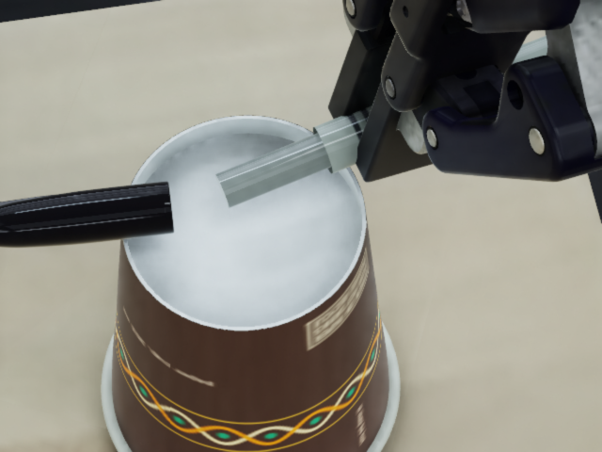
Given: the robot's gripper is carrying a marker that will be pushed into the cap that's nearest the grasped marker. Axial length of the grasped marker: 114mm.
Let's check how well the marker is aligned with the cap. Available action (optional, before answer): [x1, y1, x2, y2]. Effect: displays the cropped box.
[110, 70, 320, 280]
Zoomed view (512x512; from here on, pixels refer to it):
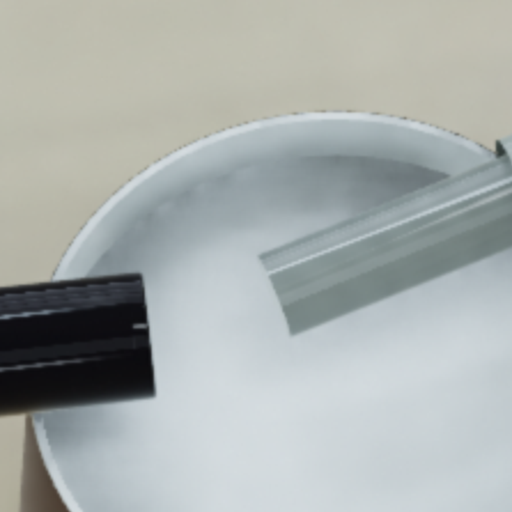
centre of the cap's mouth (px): (149, 335)
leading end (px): (273, 296)
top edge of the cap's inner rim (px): (143, 283)
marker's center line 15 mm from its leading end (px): (411, 240)
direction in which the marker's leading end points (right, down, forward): [-0.92, 0.38, -0.10]

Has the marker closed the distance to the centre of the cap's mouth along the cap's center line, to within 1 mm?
no
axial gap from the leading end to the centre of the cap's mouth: 12.8 mm
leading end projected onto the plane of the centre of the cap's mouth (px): (147, 311)
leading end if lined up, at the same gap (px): (276, 320)

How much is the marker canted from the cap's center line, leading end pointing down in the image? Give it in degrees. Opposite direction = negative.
15

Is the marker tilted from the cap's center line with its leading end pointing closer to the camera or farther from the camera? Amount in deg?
2 deg closer
